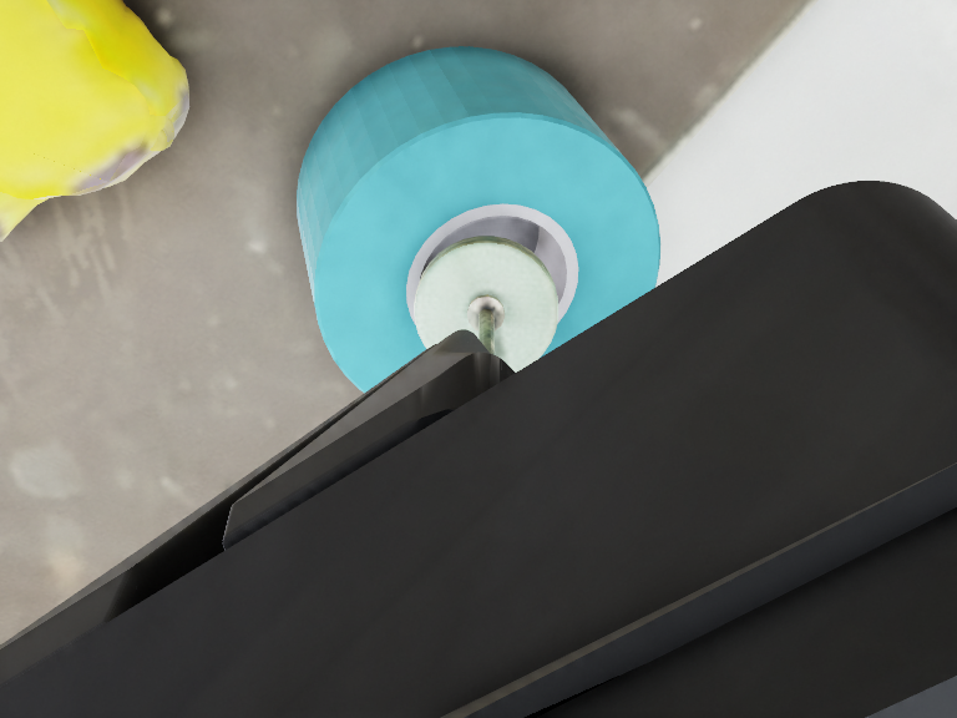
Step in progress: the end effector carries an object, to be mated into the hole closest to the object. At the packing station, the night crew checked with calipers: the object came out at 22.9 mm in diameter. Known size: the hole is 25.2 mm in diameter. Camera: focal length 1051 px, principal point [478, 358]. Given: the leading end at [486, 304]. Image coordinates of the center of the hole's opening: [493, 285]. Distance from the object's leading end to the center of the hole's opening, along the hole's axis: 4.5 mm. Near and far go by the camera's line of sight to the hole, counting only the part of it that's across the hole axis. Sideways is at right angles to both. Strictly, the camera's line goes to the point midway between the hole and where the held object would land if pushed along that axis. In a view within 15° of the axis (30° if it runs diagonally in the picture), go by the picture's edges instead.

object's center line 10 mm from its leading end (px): [485, 322]
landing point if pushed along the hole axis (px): [480, 290]
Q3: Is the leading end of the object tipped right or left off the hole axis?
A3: right
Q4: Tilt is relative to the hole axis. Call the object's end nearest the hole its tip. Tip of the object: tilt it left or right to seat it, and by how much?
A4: Left by 8°
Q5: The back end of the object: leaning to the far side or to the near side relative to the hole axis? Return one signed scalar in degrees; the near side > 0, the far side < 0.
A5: +20
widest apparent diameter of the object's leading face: 142 px
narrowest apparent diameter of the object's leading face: 135 px
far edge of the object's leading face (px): [512, 366]
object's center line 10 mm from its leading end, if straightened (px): [502, 337]
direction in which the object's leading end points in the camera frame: [0.04, -0.33, 0.94]
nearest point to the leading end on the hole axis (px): [500, 298]
